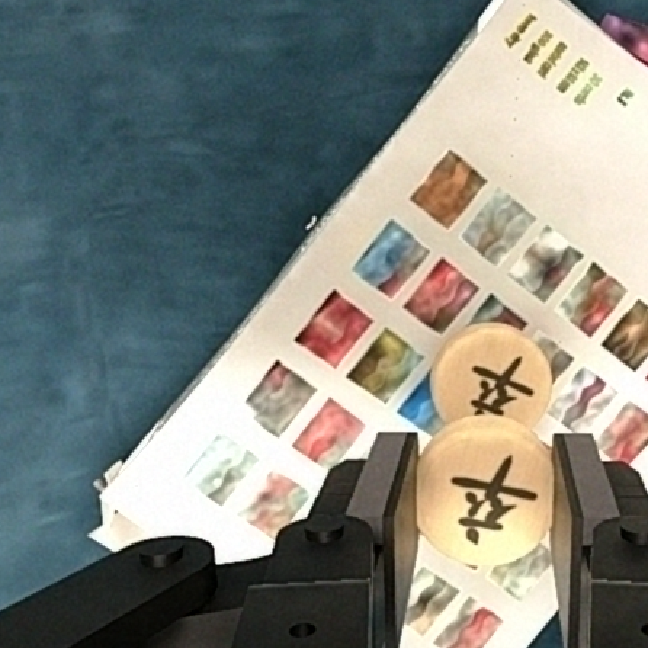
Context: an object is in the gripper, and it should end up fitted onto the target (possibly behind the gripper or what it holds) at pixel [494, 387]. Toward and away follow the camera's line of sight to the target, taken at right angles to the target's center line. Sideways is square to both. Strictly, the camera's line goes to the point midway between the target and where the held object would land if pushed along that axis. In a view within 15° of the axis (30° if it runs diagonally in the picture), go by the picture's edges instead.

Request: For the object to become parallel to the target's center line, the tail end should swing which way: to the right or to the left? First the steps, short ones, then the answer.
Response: Leading end at x=485, y=480
10 mm back along its center line: x=484, y=499
If it were straight, that would be at x=492, y=498
The difference has a component of 7.7 px to the left
At about 5.91 px/mm, that's 7.7 / 5.91 = 1.3 mm
Its tail end leans asin(1.3 / 10) = 7° that way, so its leading end points to the right
Answer: Right

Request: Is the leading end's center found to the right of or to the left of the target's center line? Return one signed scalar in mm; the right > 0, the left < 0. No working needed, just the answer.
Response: -10.0

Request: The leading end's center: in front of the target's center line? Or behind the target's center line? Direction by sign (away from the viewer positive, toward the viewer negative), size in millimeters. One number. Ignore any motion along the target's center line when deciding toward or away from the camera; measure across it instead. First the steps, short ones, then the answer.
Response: Leading end at x=485, y=480, target at x=494, y=387
Gap along the axis ≈ 26.8 mm
Pushed straight on, it lands at x=468, y=442
Its miss has a component of 35.6 px away from the viewer
Scale that way ≈ 4.63 px/mm
Offset = 35.6 / 4.63 = 7.7 mm
Answer: 7.7

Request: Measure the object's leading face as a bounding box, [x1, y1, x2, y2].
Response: [415, 412, 555, 546]

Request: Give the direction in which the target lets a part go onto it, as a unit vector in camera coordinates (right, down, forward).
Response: [-0.17, -0.16, 0.97]

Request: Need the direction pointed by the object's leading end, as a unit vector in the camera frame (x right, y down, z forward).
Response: [-0.03, -0.18, 0.98]

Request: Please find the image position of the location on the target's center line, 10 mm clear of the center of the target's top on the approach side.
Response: x=501, y=398

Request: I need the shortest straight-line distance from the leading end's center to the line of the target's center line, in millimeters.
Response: 12.6 mm
